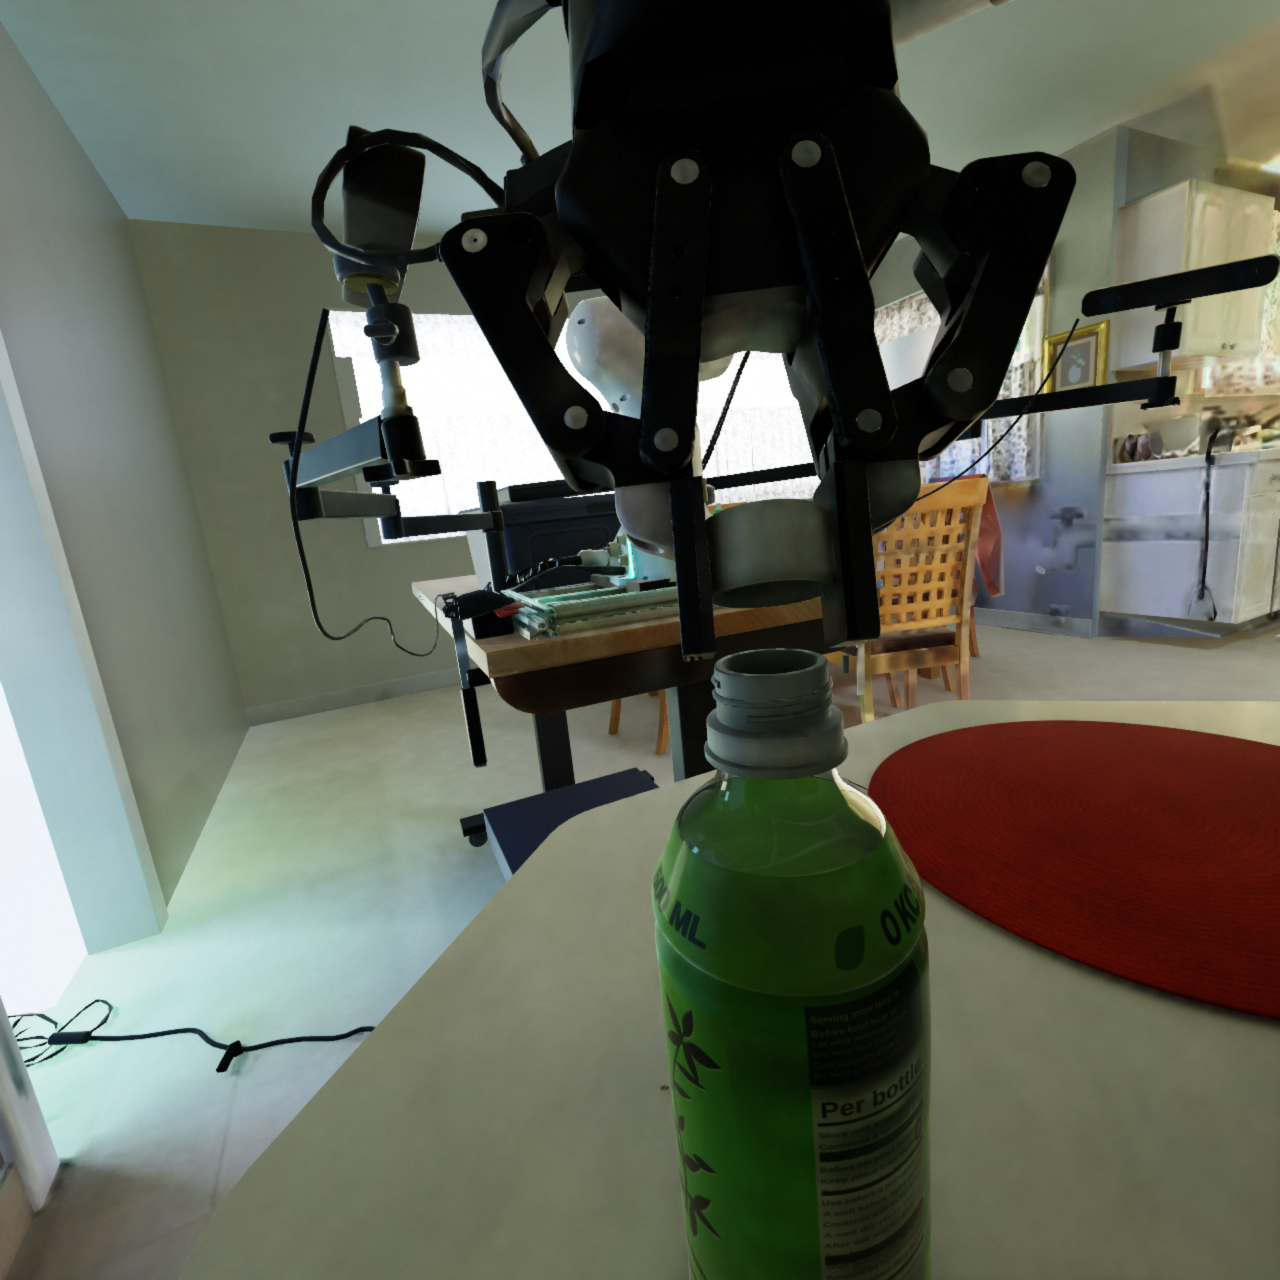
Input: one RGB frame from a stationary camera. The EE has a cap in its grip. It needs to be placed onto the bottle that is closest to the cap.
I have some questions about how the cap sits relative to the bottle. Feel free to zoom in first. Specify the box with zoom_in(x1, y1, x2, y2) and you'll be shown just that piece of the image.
zoom_in(680, 490, 930, 740)
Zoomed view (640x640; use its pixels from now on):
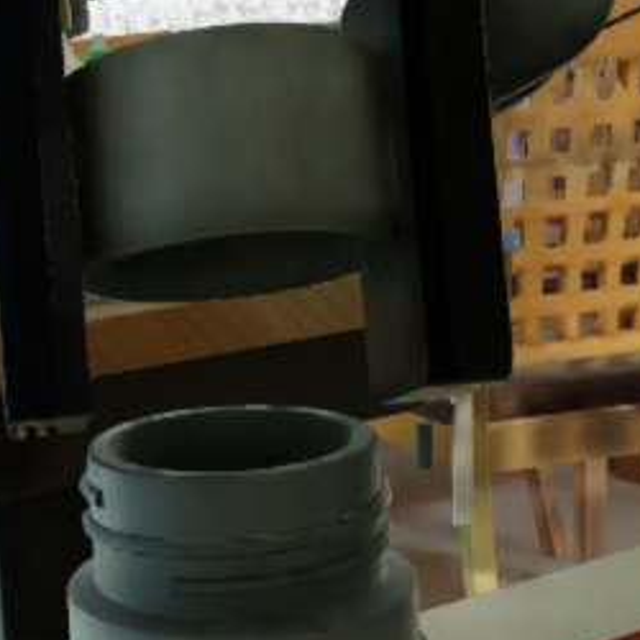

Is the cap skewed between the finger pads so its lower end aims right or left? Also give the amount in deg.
0°

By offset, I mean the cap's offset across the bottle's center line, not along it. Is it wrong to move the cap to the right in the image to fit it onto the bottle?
Yes

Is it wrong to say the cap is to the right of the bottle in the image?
No

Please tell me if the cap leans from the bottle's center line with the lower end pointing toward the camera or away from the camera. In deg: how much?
Toward, 21°

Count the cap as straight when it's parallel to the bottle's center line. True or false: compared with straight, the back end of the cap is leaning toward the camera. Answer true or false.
false
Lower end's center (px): [230, 269]
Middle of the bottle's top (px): [229, 438]
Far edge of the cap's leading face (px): [234, 302]
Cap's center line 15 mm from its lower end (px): [213, 104]
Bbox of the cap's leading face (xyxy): [58, 224, 409, 306]
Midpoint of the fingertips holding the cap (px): [243, 409]
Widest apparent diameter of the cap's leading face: 353 px
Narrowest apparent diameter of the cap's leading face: 73 px
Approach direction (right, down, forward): [0.10, 0.97, 0.21]
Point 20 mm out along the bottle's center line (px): [216, 213]
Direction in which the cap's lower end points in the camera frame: [0.07, 0.99, -0.16]
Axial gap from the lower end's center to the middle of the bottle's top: 15.0 mm
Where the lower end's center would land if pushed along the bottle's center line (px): [240, 436]
